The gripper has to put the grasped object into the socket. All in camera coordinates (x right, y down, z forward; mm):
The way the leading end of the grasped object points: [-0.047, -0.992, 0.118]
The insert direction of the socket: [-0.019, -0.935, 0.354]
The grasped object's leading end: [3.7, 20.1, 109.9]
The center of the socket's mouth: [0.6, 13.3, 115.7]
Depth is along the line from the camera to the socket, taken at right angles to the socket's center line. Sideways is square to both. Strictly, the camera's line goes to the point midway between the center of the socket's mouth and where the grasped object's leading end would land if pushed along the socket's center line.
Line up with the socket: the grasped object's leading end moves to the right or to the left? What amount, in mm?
left, 3.0 mm

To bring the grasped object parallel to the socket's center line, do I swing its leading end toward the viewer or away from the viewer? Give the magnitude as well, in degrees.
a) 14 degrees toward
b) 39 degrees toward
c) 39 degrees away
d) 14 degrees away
d

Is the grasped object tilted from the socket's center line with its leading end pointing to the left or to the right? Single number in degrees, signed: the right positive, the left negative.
-1
